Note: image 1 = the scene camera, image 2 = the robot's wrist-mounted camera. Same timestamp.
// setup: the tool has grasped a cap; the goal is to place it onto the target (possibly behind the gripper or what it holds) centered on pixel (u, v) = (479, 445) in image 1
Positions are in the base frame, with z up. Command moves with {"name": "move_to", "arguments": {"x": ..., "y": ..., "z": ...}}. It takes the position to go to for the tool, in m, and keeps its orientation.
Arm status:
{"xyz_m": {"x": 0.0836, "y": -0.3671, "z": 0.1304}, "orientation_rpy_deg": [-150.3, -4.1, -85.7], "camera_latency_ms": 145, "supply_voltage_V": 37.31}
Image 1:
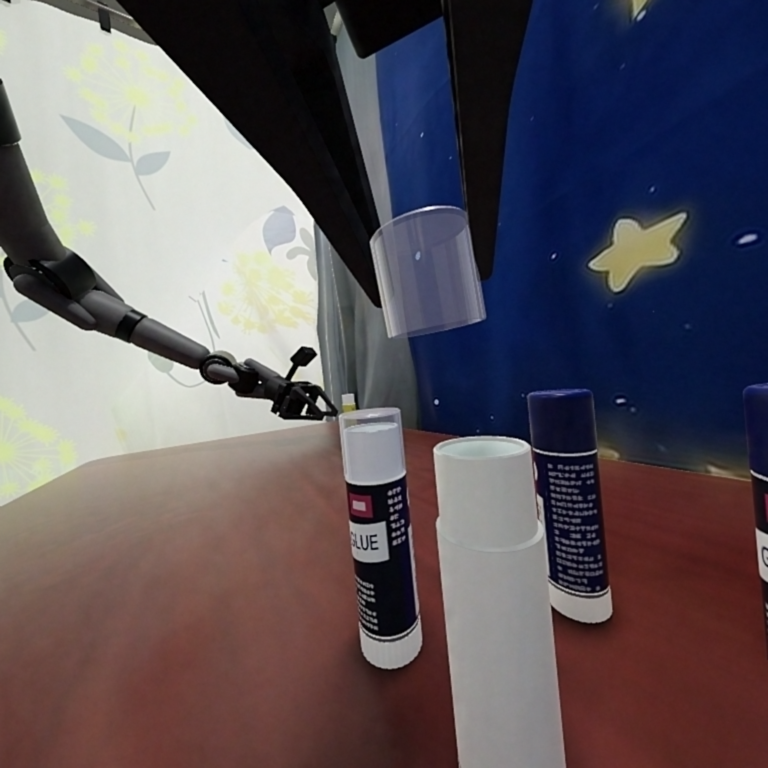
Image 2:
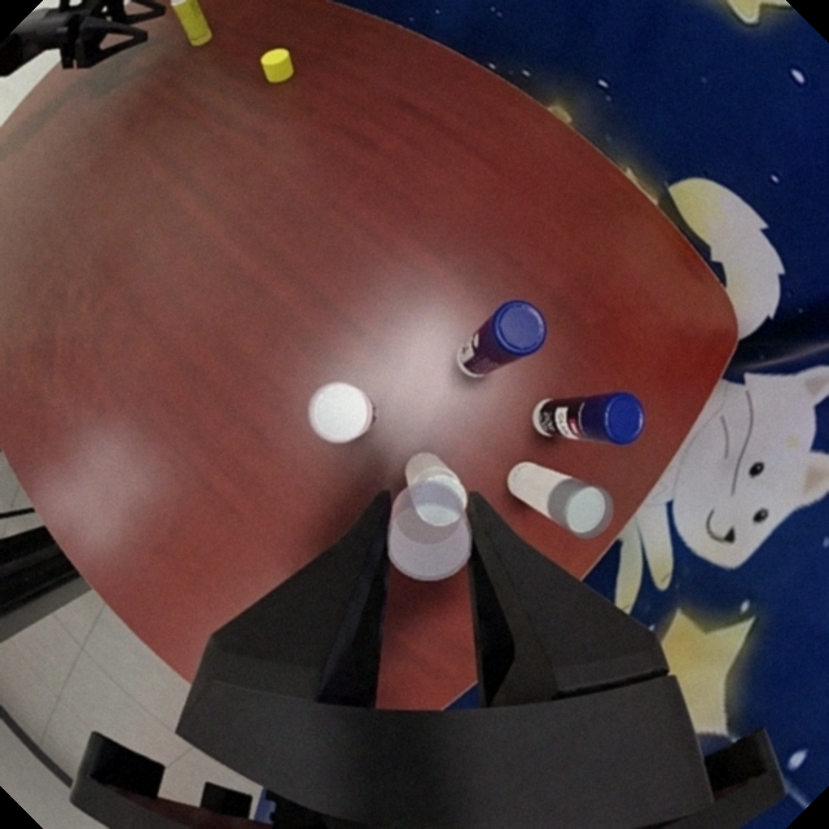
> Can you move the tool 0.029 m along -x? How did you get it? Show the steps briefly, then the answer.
Now at {"x": 0.0836, "y": -0.3671, "z": 0.1304}
Move by {"x": -0.0290, "y": 0.0000, "z": 0.0000}
x: 0.0836 - 0.0290 = 0.0546
y: -0.3671 + 0.0000 = -0.3671
z: 0.1304 + 0.0000 = 0.1304
So: {"name": "move_to", "arguments": {"x": 0.0546, "y": -0.3671, "z": 0.1304}}

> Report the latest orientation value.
[-150.3, -4.1, -85.7]

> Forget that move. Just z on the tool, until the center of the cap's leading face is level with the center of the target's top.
{"name": "move_to", "arguments": {"x": 0.0836, "y": -0.3671, "z": 0.1004}}
